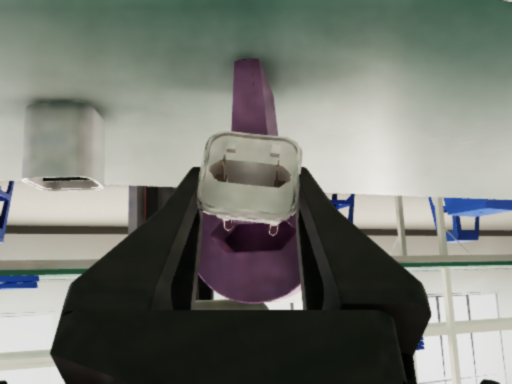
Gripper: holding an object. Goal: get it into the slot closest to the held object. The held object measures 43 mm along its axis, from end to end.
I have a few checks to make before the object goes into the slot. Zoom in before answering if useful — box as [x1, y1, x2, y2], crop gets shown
[170, 120, 350, 300]
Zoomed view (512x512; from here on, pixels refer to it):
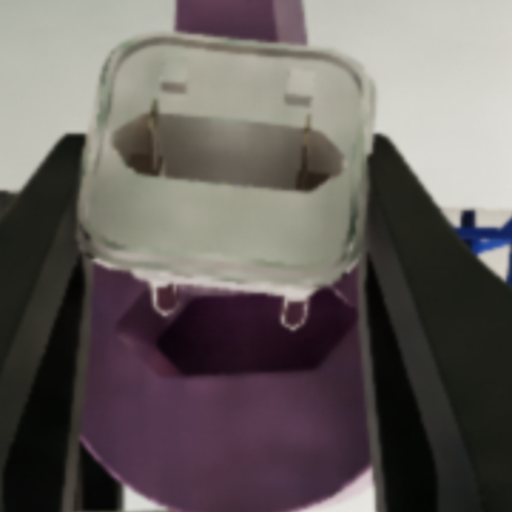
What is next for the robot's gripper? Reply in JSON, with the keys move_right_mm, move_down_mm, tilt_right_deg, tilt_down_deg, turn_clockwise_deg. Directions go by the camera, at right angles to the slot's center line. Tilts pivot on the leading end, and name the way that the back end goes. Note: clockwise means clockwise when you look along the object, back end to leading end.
{"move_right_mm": -0.1, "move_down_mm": 0.7, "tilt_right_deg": -9, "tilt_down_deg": 22, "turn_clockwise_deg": 0}
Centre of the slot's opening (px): [235, 322]
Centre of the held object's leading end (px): [229, 313]
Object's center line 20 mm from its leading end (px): [228, 239]
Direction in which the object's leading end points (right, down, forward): [0.00, 0.53, 0.85]
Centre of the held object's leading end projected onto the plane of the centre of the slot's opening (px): [235, 317]
